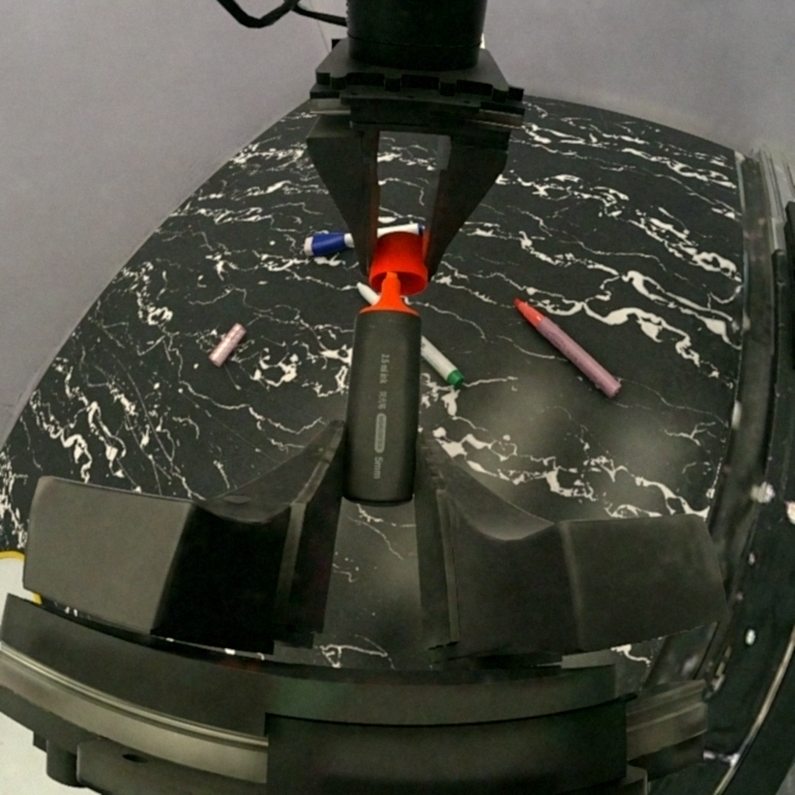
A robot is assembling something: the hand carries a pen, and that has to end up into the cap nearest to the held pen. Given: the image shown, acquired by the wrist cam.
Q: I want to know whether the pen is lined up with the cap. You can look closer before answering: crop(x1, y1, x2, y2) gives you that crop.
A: crop(310, 220, 440, 350)
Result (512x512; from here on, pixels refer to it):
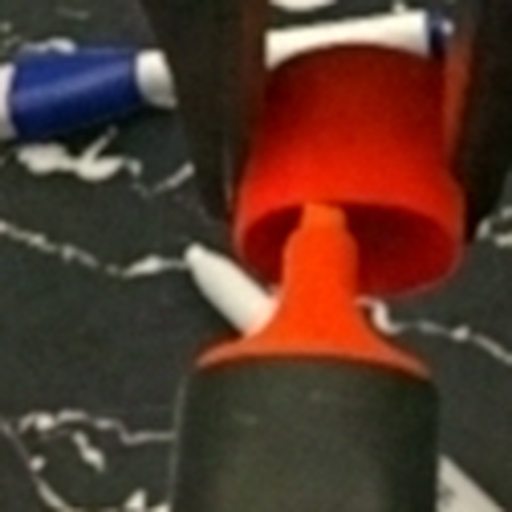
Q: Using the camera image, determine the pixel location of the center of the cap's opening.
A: (348, 250)
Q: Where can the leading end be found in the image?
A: (324, 203)
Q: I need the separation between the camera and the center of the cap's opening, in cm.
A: 19.6 cm
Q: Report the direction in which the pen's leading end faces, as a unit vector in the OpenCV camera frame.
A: [0.05, -0.91, 0.42]
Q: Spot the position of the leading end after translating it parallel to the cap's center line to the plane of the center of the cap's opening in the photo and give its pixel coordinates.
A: (326, 186)
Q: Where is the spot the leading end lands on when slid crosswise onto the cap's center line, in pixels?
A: (346, 267)
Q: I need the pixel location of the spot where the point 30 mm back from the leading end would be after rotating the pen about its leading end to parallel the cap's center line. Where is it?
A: (307, 406)
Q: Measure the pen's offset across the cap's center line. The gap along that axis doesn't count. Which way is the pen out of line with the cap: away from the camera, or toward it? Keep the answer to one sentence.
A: It is out of line toward the camera.
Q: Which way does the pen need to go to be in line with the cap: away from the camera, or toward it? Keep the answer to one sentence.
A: It needs to go away from the camera.
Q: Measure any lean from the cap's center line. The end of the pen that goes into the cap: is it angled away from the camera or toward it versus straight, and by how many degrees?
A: Toward the camera, 5°
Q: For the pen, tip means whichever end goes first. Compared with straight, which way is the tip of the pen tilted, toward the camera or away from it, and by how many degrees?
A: Toward the camera, 5°
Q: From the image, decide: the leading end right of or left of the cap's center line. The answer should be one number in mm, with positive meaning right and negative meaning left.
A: -3
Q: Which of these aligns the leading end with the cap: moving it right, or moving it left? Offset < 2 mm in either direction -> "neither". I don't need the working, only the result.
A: Right
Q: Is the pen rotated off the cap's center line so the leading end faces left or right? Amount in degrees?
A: 0°
